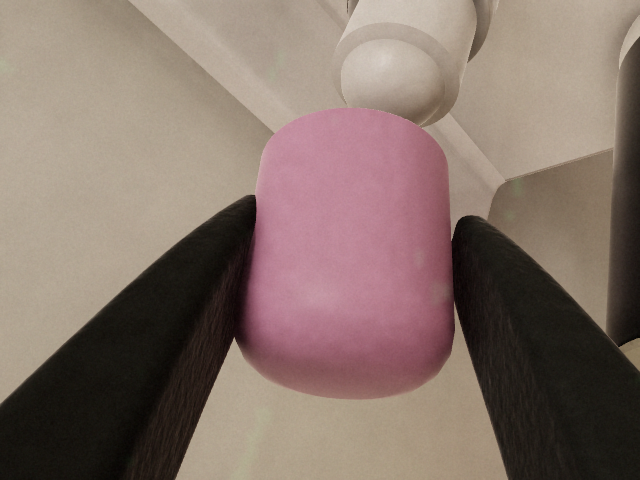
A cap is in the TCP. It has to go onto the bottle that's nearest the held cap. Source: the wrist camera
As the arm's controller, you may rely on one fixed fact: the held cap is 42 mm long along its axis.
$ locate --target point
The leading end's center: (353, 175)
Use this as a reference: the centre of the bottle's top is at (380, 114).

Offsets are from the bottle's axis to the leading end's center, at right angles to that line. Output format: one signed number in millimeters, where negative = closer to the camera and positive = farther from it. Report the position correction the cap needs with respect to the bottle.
2.5
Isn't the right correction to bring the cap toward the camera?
No
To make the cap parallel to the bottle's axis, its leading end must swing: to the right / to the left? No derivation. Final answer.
right
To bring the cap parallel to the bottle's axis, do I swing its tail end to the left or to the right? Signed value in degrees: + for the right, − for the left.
-13
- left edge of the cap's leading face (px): (260, 158)
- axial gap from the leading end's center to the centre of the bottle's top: 20.5 mm
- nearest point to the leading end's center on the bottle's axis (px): (354, 184)
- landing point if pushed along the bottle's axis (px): (379, 105)
